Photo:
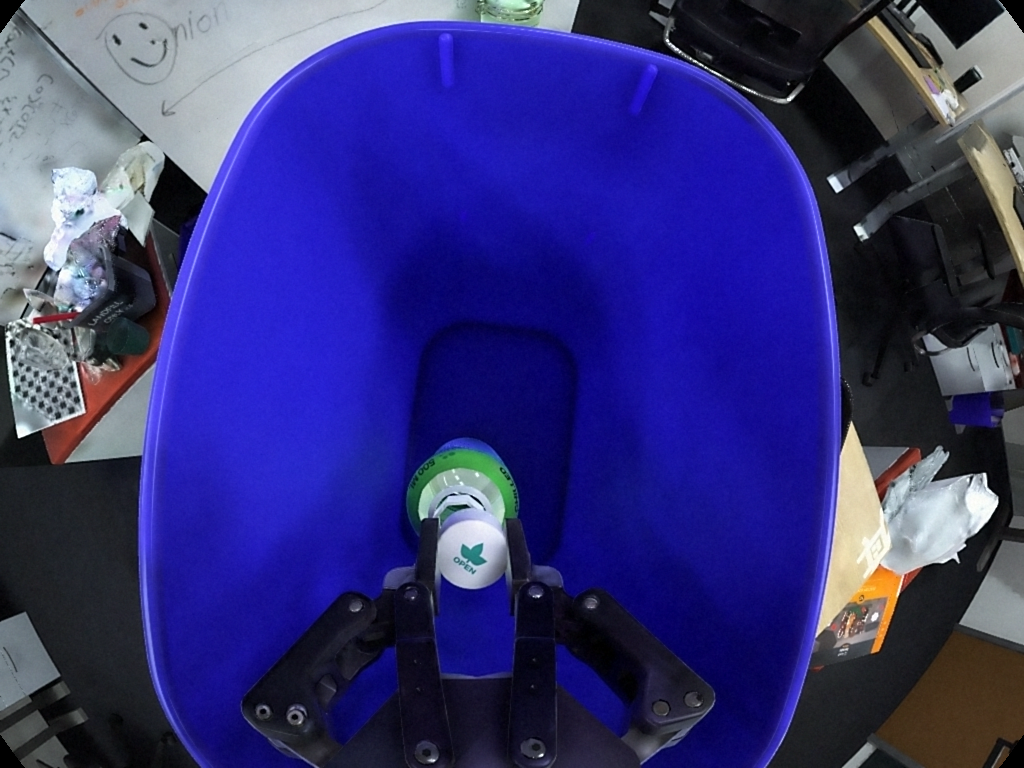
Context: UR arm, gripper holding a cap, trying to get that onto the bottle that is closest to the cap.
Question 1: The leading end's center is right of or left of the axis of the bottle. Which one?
right
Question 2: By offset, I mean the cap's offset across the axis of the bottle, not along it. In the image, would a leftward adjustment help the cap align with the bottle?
Yes
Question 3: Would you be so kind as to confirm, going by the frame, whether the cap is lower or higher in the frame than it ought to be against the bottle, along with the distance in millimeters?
Lower, 5 mm
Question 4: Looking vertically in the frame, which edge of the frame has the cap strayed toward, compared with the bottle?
The bottom edge
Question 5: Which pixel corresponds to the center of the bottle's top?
(459, 526)
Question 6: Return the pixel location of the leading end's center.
(471, 540)
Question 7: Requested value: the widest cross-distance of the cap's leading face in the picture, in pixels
68 px
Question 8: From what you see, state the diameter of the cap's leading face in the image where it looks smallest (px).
63 px
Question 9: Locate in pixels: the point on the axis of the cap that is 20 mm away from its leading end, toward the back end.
(472, 555)
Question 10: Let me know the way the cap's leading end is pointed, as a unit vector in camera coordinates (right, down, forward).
[-0.10, 0.07, 0.99]
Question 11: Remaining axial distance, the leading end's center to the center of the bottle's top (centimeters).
Unclear from nearly end-on: about 0 to 1.6 cm. A look from the side would help.
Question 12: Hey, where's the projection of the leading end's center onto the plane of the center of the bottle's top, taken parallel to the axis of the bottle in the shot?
(471, 537)
